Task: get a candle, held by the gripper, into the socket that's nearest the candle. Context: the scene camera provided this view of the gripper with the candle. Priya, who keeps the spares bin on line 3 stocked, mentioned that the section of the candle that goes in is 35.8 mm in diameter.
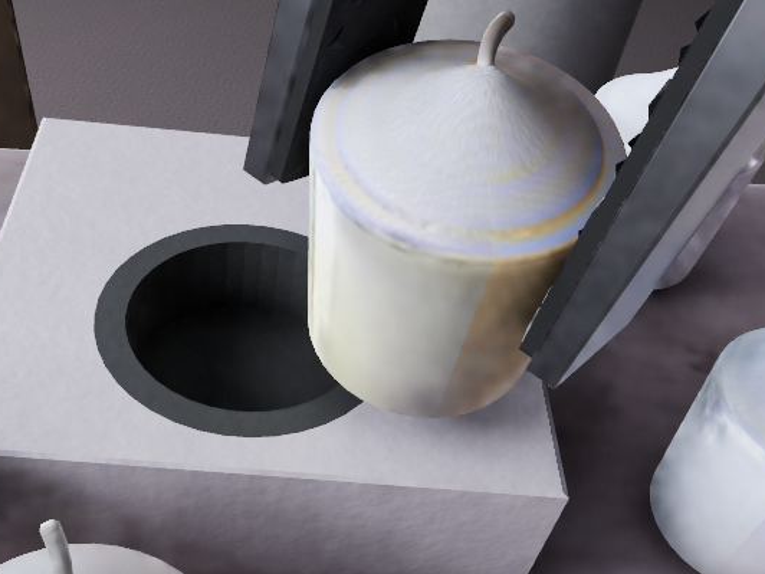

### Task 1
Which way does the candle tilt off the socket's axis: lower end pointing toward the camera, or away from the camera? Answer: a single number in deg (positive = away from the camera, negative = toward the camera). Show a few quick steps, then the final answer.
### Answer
If it were straight, the candle would be seen about 47° from end-on
It's seen about 38° from end-on
Its upper end leans 47 - 38 = 9° toward the camera, so its lower end points away from the camera
So: 9
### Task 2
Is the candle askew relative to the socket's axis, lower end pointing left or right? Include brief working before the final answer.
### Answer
Lower end at [418, 329]
30 mm back along its center line: [453, 187]
If it were straight, that would be at [462, 164]
The difference has a component of 7.8 px left
At about 7.86 px/mm, that's 7.8 / 7.86 = 1.0 mm
Its upper end leans asin(1.0 / 30) = 2° that way, so its lower end points right
So: right
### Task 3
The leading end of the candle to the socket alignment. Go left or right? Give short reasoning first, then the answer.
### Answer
Lower end at [418, 329], socket at [247, 319]
Gap along the axis ≈ 9.5 mm
Pushed straight in, it lands at [407, 371]
Its miss has a component of 166.6 px right
Scale that way ≈ 6.12 px/mm
Offset = 166.6 / 6.12 = 27.2 mm
So: left
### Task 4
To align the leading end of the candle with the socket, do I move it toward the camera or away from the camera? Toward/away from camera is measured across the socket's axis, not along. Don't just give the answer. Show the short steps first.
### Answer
Lower end at [418, 329], socket at [247, 319]
Gap along the axis ≈ 9.5 mm
Pushed straight in, it lands at [407, 371]
Its miss has a component of 25.1 px toward the camera
Scale that way ≈ 4.35 px/mm
Offset = 25.1 / 4.35 = 5.8 mm
So: away
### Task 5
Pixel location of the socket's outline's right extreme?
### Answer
[365, 339]
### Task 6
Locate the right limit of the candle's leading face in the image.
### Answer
[526, 344]
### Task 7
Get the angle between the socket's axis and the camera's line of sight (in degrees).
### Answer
46 deg
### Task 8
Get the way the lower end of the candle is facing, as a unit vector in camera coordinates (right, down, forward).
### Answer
[-0.04, 0.53, 0.85]
